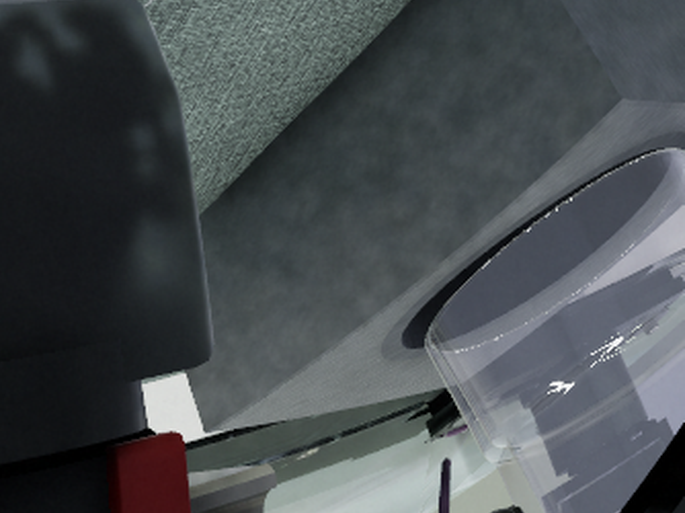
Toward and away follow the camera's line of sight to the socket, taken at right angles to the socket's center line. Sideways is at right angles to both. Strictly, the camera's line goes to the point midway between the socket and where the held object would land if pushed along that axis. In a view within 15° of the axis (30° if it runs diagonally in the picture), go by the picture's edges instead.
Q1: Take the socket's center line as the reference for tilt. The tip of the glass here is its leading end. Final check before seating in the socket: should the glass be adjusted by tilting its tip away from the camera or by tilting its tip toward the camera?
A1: It should be adjusted by tilting its tip 3.9° toward the camera.
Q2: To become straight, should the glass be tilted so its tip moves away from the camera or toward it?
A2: It should be tilted so its tip moves toward the camera.
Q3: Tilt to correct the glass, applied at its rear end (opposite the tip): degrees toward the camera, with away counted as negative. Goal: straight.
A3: -3.9°
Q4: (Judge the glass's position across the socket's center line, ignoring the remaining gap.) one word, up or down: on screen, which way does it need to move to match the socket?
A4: down
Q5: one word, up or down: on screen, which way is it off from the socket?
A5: up
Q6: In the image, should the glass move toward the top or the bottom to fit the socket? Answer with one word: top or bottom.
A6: bottom
